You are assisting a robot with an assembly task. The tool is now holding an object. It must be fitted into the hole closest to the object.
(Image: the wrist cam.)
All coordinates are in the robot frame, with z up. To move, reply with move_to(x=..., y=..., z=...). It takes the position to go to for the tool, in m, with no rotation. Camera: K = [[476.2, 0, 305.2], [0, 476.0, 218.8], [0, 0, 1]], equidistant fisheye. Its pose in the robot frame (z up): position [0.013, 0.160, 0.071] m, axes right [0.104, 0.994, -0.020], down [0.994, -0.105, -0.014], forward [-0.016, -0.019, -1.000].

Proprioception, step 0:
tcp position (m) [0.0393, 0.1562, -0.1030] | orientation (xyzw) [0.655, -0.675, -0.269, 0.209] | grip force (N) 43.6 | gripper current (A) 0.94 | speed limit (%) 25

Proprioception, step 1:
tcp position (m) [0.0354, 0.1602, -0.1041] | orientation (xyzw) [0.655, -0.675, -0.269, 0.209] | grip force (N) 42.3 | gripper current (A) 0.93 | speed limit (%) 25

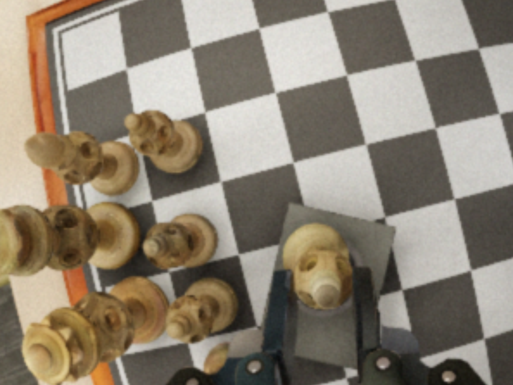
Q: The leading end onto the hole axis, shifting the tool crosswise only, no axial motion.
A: move_to(x=0.0453, y=0.1630, z=-0.1041)
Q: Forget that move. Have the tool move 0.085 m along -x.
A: move_to(x=-0.0496, y=0.1602, z=-0.1041)
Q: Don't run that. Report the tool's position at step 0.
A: [0.0393, 0.1562, -0.1030]
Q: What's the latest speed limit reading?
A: 25%
